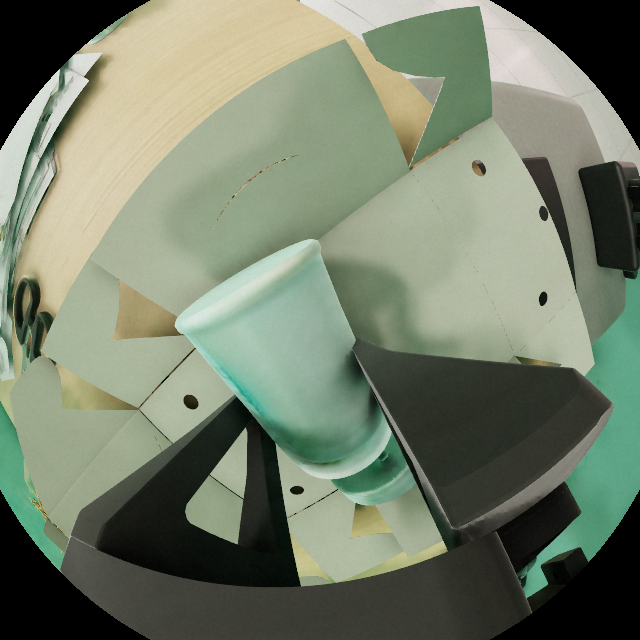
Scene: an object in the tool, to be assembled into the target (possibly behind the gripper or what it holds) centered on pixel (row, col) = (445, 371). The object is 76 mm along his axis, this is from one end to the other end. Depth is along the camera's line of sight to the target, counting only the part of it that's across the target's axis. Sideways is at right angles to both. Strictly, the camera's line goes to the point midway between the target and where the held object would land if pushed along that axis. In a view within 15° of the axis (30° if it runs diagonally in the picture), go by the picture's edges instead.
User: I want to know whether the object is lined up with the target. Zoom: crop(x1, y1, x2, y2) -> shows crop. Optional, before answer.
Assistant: crop(190, 250, 560, 620)
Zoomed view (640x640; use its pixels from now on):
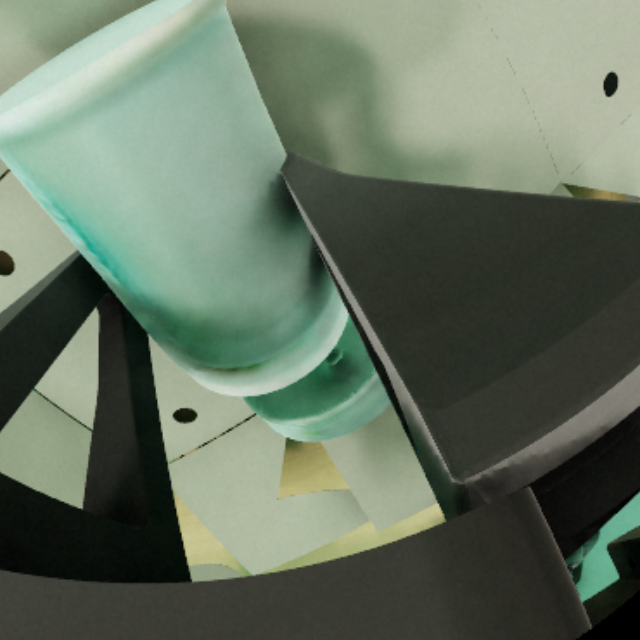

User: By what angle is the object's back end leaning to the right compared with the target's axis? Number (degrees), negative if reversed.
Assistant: 8

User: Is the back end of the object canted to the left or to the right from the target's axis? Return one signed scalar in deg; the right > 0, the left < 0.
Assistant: 8

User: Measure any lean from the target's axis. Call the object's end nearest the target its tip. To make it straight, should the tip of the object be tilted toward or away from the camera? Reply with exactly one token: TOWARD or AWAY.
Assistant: TOWARD

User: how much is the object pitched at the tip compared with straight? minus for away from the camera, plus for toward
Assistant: -14°

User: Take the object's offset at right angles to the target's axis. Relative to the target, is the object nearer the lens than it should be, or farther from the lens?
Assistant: Farther

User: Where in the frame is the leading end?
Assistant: (260, 315)

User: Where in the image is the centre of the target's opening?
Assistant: (314, 338)

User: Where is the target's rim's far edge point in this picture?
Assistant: (277, 305)

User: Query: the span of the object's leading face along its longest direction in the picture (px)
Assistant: 184

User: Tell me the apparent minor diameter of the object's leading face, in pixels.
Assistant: 132

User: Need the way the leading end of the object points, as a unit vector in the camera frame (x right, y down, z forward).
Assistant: [0.43, 0.82, 0.38]

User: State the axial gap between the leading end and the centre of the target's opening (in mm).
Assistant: 15.5

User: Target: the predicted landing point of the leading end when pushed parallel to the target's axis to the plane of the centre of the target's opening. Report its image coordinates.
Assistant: (294, 346)

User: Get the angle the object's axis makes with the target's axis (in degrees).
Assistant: 16
